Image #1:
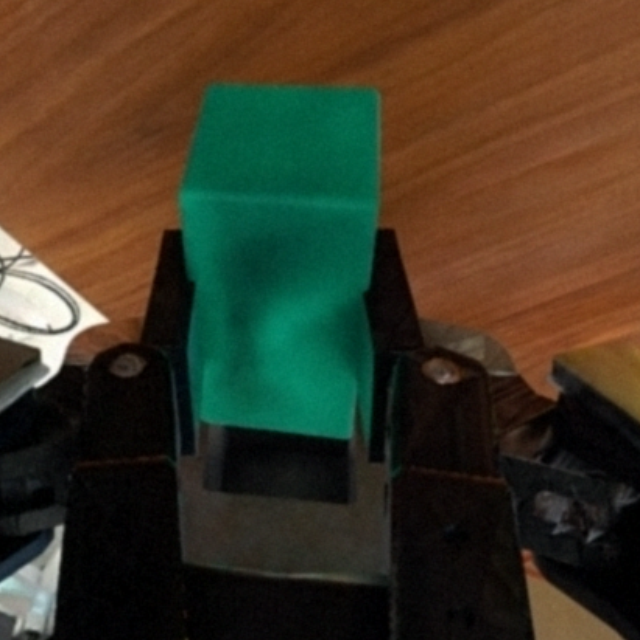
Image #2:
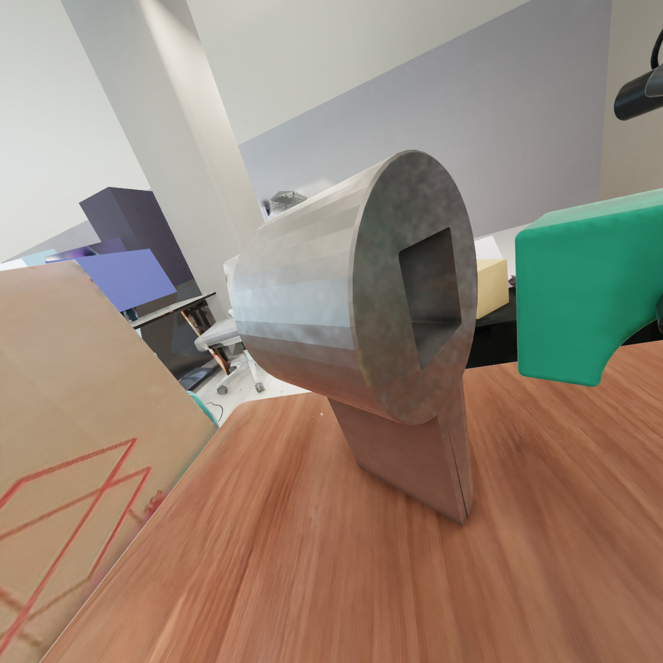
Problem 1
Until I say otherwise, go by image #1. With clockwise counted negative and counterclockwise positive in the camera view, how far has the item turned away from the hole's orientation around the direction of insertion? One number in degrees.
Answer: -2°

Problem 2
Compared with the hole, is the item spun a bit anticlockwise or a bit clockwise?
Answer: clockwise

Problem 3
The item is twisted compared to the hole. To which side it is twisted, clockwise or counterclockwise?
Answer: Clockwise

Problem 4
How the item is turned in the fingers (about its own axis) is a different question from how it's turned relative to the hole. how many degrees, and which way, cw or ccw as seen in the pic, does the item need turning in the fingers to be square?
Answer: 6° ccw

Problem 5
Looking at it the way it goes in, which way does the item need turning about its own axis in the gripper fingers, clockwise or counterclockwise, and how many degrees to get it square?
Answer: 6° counterclockwise
